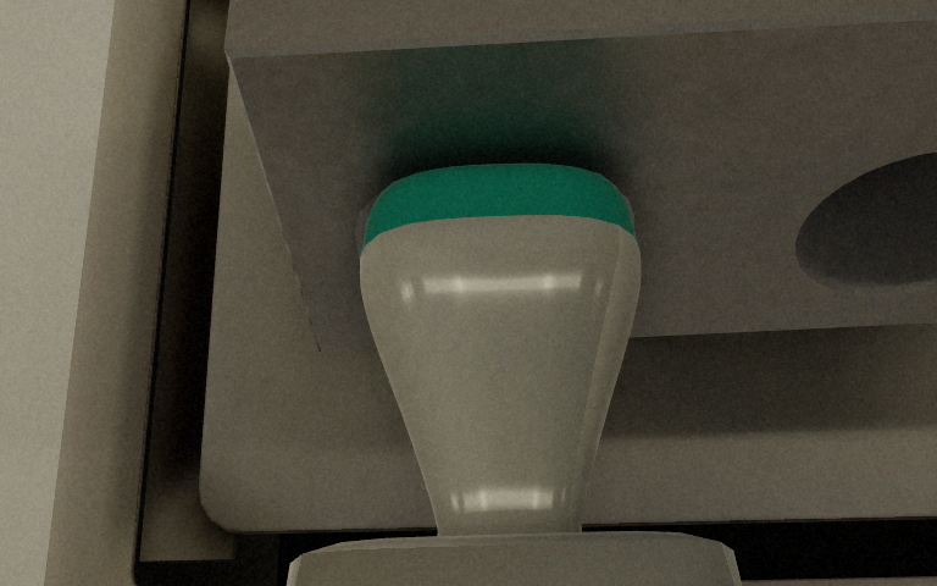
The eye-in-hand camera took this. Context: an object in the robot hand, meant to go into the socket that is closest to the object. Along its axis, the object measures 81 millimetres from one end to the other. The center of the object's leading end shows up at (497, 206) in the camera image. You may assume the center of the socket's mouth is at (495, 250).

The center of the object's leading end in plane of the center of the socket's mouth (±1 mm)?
Yes
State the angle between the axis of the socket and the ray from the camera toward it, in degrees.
55
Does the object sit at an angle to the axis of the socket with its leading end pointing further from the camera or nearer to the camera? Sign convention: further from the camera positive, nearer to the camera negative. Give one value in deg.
-3
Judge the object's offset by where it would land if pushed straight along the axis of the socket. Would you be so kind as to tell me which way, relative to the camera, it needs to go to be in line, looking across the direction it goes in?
Away from the camera
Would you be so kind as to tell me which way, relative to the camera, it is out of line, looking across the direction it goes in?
Toward the camera
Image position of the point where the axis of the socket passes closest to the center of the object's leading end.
(495, 252)
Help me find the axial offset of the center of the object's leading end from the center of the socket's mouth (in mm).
0
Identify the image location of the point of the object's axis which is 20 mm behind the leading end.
(503, 381)
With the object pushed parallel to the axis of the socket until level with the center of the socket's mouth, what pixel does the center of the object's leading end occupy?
(497, 203)
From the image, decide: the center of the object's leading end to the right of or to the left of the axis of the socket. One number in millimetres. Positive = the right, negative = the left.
0
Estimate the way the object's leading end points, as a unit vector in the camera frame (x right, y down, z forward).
[-0.02, -0.87, 0.50]
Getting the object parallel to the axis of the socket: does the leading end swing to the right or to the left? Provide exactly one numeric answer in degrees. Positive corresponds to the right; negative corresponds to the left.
-1
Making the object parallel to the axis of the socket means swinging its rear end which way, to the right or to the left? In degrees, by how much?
1 degree right
